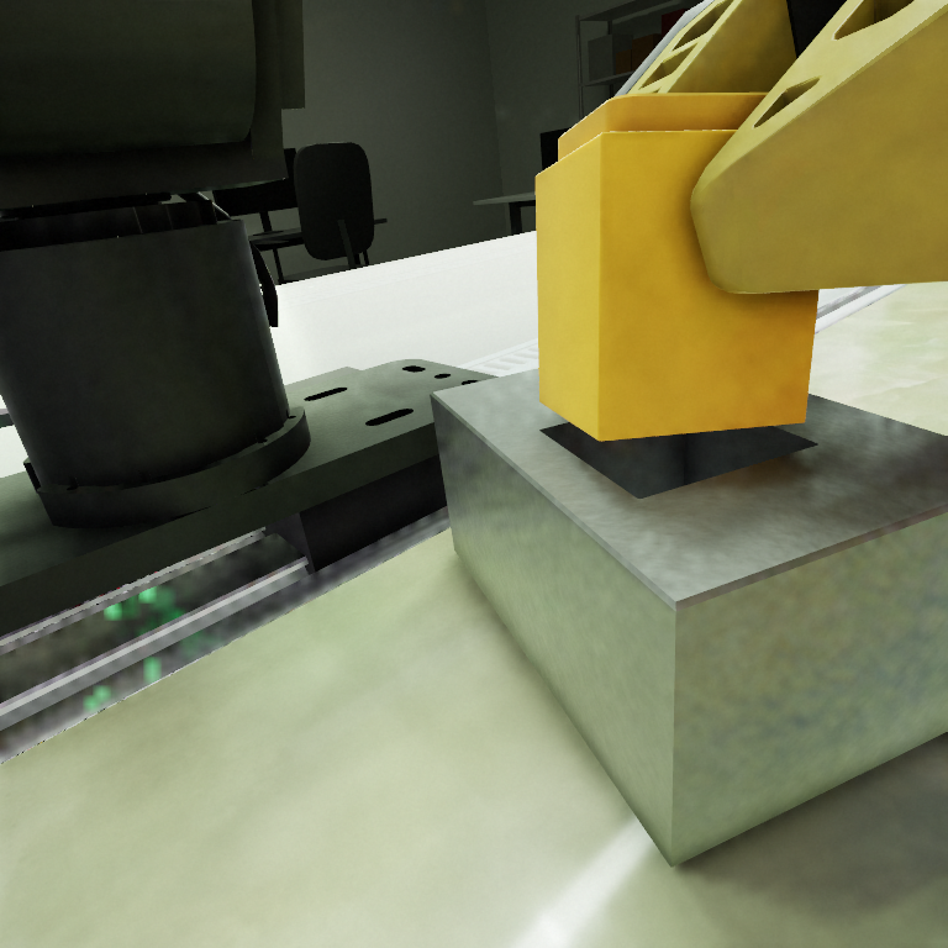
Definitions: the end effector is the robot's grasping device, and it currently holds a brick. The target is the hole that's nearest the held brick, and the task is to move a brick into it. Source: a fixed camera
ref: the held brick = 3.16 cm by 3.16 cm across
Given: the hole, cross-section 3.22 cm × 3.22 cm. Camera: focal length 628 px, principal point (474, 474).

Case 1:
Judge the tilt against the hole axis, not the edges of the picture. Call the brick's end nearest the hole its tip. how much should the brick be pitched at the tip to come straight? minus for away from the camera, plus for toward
-9°
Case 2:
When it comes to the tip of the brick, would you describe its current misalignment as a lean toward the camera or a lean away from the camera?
Toward
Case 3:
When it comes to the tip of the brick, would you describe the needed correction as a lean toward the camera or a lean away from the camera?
Away
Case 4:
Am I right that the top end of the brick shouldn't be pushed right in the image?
Yes
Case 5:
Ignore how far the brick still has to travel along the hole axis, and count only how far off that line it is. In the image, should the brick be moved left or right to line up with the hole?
Right
